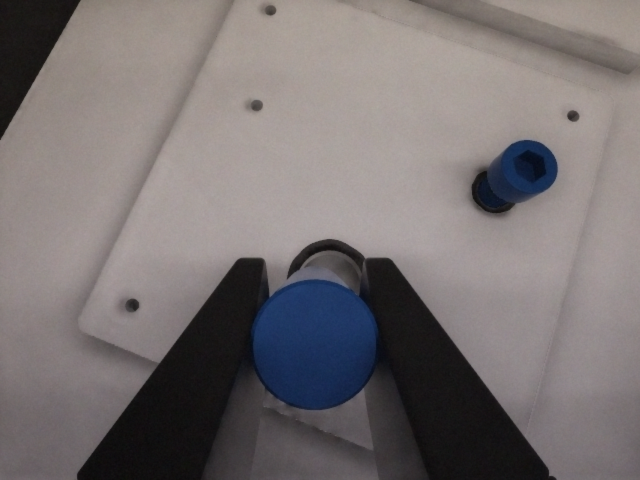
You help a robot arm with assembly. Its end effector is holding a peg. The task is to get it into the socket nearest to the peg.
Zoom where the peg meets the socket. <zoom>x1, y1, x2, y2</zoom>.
<zoom>220, 220, 420, 420</zoom>
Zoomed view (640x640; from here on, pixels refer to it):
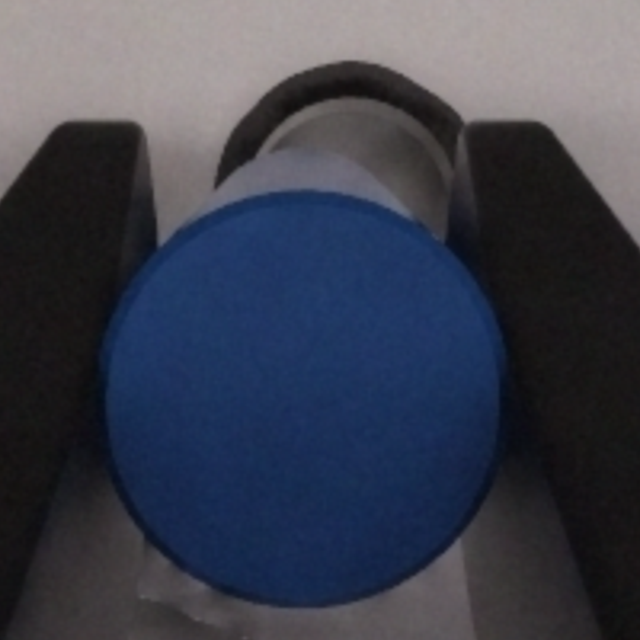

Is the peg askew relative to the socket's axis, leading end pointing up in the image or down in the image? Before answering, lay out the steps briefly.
Leading end at (301, 253)
30 mm back along its center line: (302, 317)
If it were straight, that would be at (300, 225)
The difference has a component of 92.4 px down in the image
At about 19.26 px/mm, that's 92.4 / 19.26 = 4.8 mm
Its back end leans asin(4.8 / 30) = 9° that way, so its leading end points up in the image
So: Up

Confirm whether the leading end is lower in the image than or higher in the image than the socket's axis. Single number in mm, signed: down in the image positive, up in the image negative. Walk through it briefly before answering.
Leading end at (301, 253), socket at (352, 202)
Gap along the axis ≈ 4.1 mm
Pushed straight in, it lands at (301, 255)
Its miss has a component of 53.5 px down in the image
Scale that way ≈ 12.83 px/mm
Offset = 53.5 / 12.83 = 4.2 mm
So: 4.2

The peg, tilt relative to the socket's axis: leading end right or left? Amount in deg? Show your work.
Leading end at (301, 253)
30 mm back along its center line: (302, 317)
If it were straight, that would be at (300, 225)
The difference has a component of 2.6 px right
At about 19.04 px/mm, that's 2.6 / 19.04 = 0.1 mm
Its back end leans asin(0.1 / 30) = 0° that way
So: 0°
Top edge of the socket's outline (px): (352, 95)
